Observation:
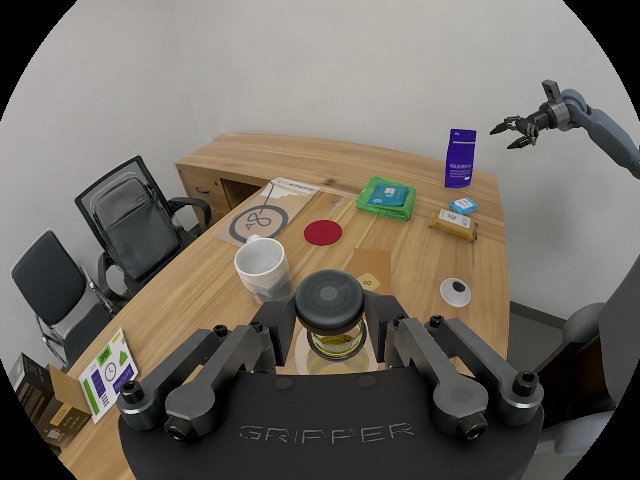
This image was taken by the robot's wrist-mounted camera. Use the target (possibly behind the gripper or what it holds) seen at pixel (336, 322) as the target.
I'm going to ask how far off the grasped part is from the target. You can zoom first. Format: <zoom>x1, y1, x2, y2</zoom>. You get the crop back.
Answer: <zoom>270, 260, 390, 380</zoom>
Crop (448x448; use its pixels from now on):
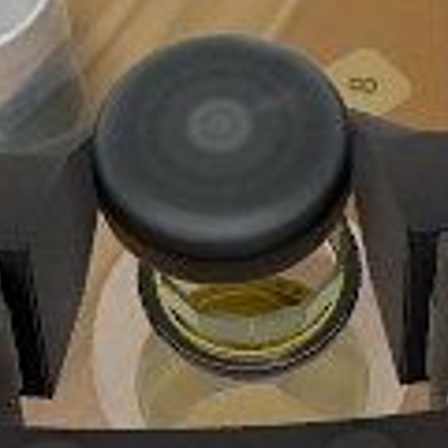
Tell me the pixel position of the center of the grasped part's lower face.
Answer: (223, 171)
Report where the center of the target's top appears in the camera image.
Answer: (249, 232)
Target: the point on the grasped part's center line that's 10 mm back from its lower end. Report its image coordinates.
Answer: (220, 137)
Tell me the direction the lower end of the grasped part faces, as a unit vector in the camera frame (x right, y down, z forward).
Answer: [0.08, 0.74, 0.67]
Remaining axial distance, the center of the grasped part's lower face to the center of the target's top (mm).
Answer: 17.7 mm
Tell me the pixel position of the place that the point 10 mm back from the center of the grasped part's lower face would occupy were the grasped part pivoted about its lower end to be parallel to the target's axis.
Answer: (221, 137)
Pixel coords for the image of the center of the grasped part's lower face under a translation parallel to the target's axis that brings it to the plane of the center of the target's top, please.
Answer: (227, 223)
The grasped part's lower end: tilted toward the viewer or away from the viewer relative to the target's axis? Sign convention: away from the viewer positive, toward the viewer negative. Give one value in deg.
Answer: 0
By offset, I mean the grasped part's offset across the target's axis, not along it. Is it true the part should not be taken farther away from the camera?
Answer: Yes
